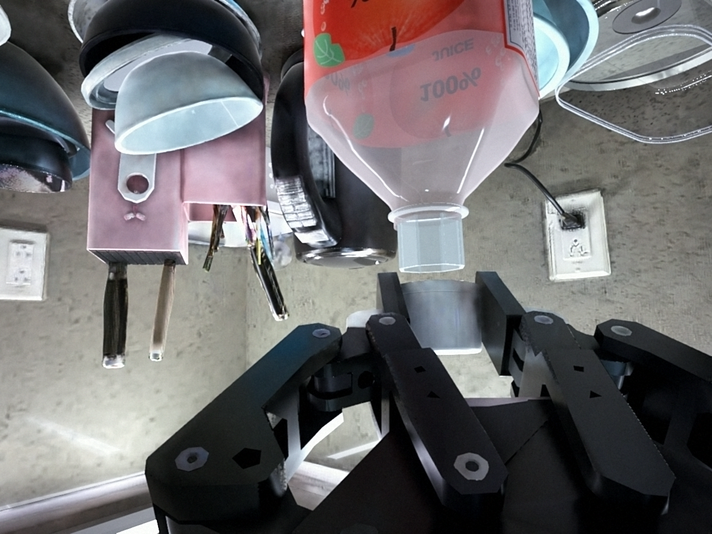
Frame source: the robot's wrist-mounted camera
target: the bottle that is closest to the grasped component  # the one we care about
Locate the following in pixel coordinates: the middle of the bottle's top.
(431, 268)
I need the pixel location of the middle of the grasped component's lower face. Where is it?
(434, 287)
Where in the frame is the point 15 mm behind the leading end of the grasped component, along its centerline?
(436, 328)
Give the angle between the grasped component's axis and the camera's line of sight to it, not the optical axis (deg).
79
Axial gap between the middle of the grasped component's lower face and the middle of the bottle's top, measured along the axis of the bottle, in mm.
8.8 mm
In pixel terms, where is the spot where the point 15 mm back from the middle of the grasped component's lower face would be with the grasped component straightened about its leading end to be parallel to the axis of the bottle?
(436, 328)
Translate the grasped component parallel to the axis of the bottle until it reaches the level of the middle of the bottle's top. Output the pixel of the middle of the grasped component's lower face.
(433, 264)
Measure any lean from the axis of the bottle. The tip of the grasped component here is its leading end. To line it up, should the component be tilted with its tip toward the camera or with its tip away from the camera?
Tilt it 6° with its tip toward the camera.
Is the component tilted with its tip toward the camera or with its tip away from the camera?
It's tilted 6° with its tip away from the camera.
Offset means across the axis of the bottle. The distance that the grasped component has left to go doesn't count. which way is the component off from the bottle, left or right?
right
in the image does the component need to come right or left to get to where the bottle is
left
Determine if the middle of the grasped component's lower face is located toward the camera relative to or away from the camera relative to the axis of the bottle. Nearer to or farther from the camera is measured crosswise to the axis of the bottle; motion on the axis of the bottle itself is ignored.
toward
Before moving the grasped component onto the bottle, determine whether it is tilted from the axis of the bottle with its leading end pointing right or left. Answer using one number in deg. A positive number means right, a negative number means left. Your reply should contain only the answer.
0
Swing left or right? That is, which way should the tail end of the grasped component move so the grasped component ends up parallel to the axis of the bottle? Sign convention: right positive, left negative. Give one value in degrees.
0
